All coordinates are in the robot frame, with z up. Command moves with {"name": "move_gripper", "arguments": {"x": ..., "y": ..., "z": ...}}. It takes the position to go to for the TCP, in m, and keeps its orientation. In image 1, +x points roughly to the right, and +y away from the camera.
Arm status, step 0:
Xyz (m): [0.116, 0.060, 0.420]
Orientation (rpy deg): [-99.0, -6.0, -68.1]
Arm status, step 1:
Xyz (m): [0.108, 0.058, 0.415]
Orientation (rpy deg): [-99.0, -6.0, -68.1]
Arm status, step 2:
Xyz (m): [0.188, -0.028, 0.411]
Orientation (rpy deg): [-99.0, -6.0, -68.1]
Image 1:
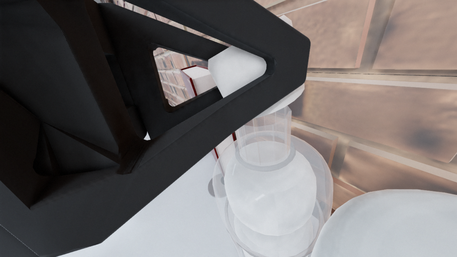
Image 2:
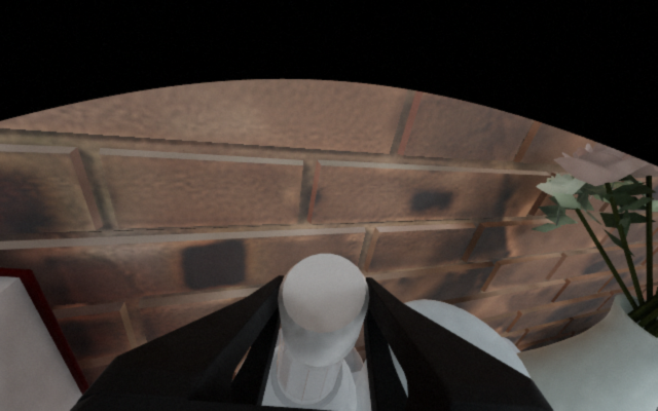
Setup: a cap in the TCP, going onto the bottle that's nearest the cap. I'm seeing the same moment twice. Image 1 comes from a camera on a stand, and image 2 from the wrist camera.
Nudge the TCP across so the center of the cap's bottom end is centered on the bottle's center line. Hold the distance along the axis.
{"name": "move_gripper", "arguments": {"x": 0.185, "y": -0.027, "z": 0.411}}
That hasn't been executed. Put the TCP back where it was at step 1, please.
{"name": "move_gripper", "arguments": {"x": 0.108, "y": 0.058, "z": 0.415}}
